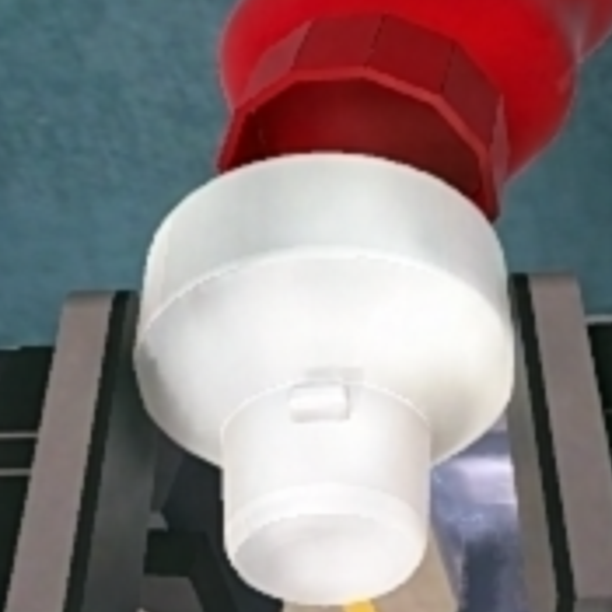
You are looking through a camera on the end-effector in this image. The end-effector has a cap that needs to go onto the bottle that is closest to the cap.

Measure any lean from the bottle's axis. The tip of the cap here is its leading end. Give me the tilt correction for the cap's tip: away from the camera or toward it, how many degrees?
Away from the camera, 4.1°
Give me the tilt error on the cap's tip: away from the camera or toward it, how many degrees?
Toward the camera, 4.1°
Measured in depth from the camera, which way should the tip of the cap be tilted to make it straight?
Away from the camera
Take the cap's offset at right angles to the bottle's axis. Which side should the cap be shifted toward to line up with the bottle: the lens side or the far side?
the lens side
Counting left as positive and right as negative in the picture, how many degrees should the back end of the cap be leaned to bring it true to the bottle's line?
13.6°
